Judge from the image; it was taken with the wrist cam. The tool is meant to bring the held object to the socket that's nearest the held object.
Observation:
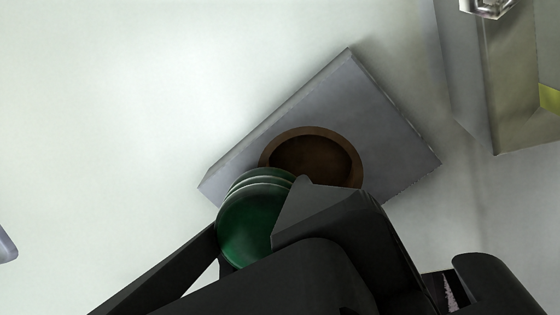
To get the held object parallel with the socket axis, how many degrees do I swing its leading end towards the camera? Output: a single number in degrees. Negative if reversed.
5

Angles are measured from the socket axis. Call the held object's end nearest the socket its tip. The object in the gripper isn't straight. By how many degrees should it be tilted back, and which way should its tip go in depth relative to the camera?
5°, tip toward the camera

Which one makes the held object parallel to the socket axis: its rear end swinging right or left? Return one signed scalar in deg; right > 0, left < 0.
-2

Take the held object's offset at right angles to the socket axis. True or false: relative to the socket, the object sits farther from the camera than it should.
True

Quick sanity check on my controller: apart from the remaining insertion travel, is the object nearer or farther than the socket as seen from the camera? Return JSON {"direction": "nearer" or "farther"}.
{"direction": "farther"}
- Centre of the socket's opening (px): [309, 176]
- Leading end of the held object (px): [268, 206]
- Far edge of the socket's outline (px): [303, 213]
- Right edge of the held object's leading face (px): [311, 211]
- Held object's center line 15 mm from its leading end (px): [265, 225]
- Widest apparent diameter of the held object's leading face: 86 px
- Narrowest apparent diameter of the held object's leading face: 77 px
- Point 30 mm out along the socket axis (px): [307, 217]
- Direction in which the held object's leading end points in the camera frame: [0.05, -0.34, 0.94]
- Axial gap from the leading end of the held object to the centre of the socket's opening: 7.0 mm
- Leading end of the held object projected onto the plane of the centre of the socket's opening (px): [270, 197]
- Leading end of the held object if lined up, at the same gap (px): [309, 184]
